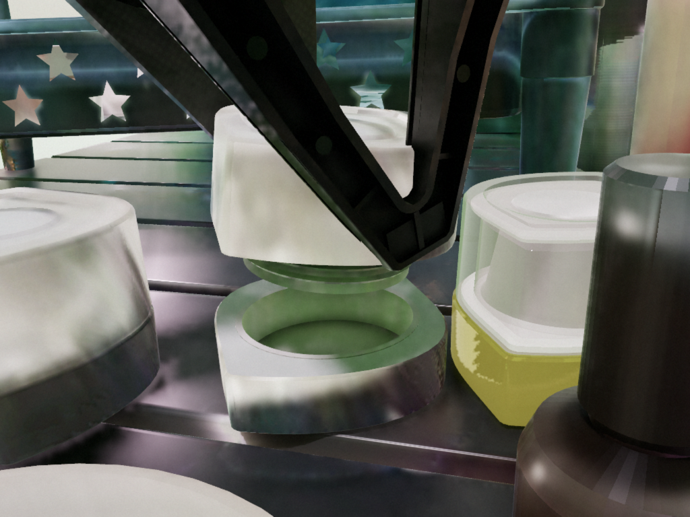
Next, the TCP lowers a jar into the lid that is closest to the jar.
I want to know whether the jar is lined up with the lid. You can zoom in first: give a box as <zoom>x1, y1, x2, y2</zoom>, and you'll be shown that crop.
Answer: <zoom>180, 110, 540, 470</zoom>
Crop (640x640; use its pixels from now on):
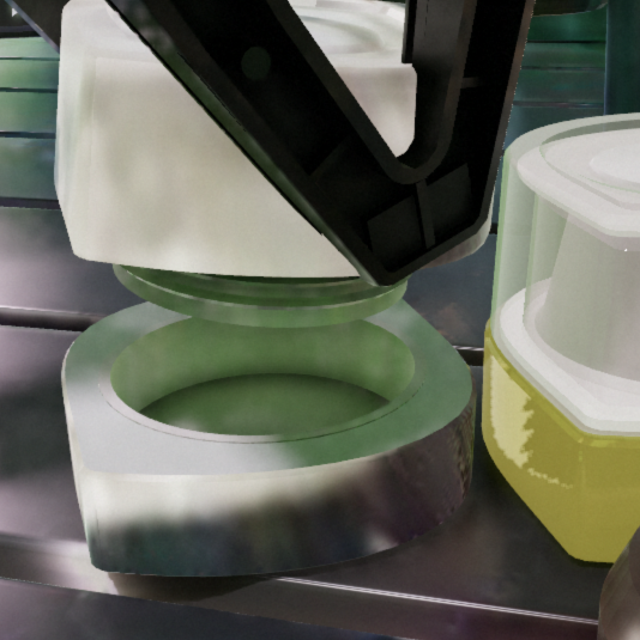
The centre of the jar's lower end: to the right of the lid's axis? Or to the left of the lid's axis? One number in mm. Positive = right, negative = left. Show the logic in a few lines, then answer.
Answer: Leading end at [260, 268], lid at [262, 361]
Gap along the axis ≈ 12.6 mm
Pushed straight in, it lands at [264, 362]
Its miss has a component of 1.8 px right
Scale that way ≈ 7.98 px/mm
Offset = 1.8 / 7.98 = 0.2 mm
Answer: 0.2
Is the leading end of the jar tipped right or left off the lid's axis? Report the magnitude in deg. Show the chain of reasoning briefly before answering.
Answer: Leading end at [260, 268]
10 mm back along its center line: [266, 189]
If it were straight, that would be at [257, 188]
The difference has a component of 8.8 px right
At about 8.44 px/mm, that's 8.8 / 8.44 = 1.0 mm
Its top leans asin(1.0 / 10) = 6° that way, so its leading end points left
Answer: 6° left
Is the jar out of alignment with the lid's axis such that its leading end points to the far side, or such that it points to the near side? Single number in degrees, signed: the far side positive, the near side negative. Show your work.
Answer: If it were straight, the jar would be seen about 70° from end-on
It's seen about 69° from end-on
Its top leans 70 - 69 = 1° to the near side, so its leading end points to the far side
Answer: 1
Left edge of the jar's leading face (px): [113, 259]
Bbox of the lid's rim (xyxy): [112, 306, 414, 433]
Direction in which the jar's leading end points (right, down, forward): [-0.08, 0.93, 0.35]
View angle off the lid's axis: 66°
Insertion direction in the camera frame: [0.03, 0.94, 0.33]
